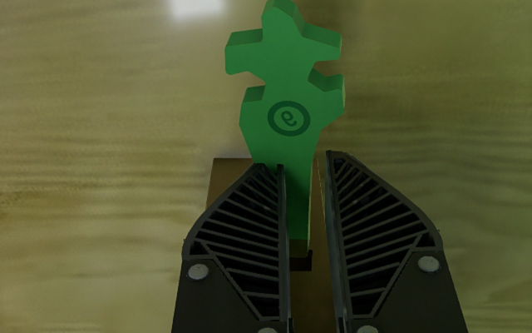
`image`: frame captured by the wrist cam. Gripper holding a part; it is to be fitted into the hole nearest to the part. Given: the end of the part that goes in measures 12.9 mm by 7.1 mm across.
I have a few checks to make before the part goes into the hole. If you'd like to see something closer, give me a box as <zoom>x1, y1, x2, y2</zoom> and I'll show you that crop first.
<zoom>140, 110, 360, 330</zoom>
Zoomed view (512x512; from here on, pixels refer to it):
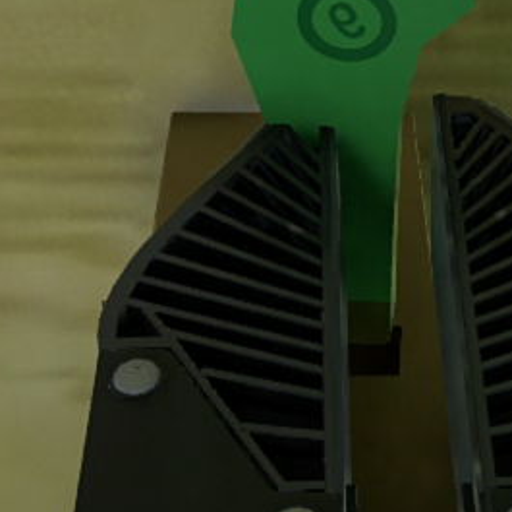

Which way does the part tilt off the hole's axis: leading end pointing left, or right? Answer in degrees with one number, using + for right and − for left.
1

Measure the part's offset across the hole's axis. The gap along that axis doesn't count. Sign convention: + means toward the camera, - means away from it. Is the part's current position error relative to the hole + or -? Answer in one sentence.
The error is +.

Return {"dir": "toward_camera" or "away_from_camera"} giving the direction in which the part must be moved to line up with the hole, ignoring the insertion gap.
{"dir": "away_from_camera"}

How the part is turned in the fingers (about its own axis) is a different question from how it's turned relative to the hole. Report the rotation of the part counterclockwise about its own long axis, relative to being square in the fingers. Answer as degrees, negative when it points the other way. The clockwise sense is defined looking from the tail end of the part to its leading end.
-8

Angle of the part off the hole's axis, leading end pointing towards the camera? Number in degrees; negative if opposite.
-10

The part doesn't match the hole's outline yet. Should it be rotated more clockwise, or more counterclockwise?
It should be rotated more counterclockwise.

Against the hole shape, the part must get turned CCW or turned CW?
CCW

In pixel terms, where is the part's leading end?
[342, 327]

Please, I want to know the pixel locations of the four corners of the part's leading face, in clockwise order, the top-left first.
[302, 304], [389, 312], [384, 351], [295, 342]

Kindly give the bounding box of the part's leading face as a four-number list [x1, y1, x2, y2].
[295, 304, 389, 351]

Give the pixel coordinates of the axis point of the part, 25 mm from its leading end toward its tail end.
[341, 191]

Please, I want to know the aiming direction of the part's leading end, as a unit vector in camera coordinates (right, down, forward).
[0.03, 0.77, 0.64]

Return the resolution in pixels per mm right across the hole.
7.2

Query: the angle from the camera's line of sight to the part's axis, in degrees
42

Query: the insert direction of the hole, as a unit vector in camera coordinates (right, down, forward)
[0.00, 0.86, 0.51]

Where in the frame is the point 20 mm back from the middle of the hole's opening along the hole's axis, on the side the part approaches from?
[346, 230]

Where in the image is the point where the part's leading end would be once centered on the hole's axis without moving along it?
[344, 324]

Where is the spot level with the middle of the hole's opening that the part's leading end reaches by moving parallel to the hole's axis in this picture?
[342, 353]
